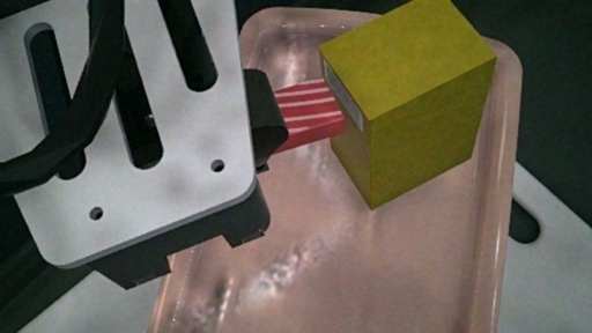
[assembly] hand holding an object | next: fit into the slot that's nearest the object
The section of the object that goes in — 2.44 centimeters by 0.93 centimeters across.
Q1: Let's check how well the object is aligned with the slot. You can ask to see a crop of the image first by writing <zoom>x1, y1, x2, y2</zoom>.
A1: <zoom>270, 0, 420, 150</zoom>
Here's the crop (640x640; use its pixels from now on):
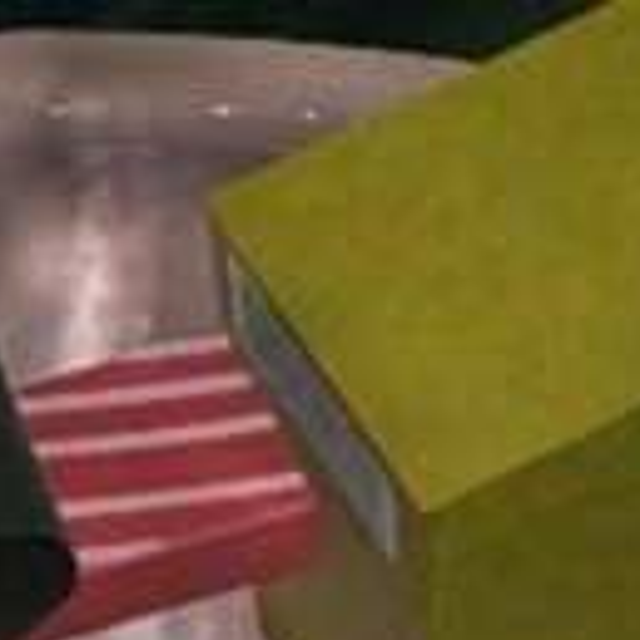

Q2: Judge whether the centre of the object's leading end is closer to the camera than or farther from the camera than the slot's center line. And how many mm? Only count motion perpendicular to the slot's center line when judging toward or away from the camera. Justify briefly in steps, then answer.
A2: Leading end at (274, 443), slot at (311, 406)
Gap along the axis ≈ 5.6 mm
Pushed straight in, it lands at (328, 416)
Its miss has a component of 11.7 px closer to the camera
Scale that way ≈ 2.67 px/mm
Offset = 11.7 / 2.67 = 4.4 mm
Final answer: 4.4 mm closer

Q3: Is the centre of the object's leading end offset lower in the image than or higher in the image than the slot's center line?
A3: Lower

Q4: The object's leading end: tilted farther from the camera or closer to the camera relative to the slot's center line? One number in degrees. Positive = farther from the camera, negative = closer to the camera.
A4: 0

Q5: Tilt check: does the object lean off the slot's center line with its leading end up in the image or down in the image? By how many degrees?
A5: 8 degrees down

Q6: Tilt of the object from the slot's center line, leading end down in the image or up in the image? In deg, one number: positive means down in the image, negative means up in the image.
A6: 8

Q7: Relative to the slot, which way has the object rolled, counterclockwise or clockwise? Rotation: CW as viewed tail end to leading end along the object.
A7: Counterclockwise

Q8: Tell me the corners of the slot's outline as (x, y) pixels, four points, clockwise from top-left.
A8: (238, 269), (382, 476), (384, 544), (246, 341)

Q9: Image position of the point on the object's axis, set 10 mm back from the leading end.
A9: (170, 476)

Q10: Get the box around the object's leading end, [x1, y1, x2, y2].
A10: [223, 323, 326, 566]

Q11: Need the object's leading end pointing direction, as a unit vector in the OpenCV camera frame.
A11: [0.94, -0.32, 0.13]

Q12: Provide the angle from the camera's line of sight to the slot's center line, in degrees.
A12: 76

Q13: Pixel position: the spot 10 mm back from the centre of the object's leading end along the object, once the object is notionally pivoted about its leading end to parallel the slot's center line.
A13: (176, 491)
